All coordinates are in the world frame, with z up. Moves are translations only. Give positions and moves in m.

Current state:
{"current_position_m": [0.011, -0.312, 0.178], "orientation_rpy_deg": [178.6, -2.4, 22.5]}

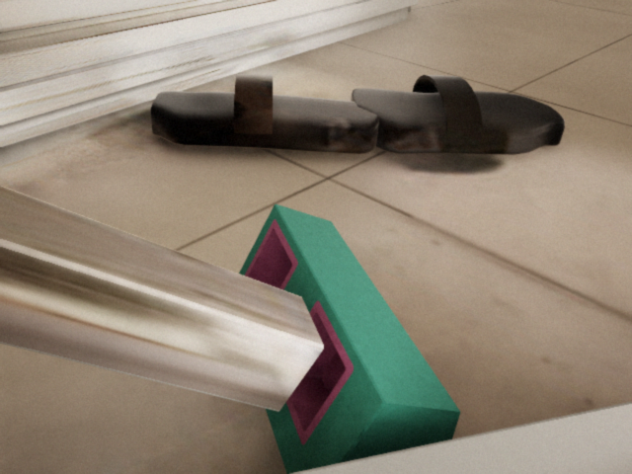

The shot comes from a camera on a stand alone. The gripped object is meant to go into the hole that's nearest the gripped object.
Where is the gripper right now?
[0.011, -0.312, 0.178]
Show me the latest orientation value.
[178.6, -2.4, 22.5]
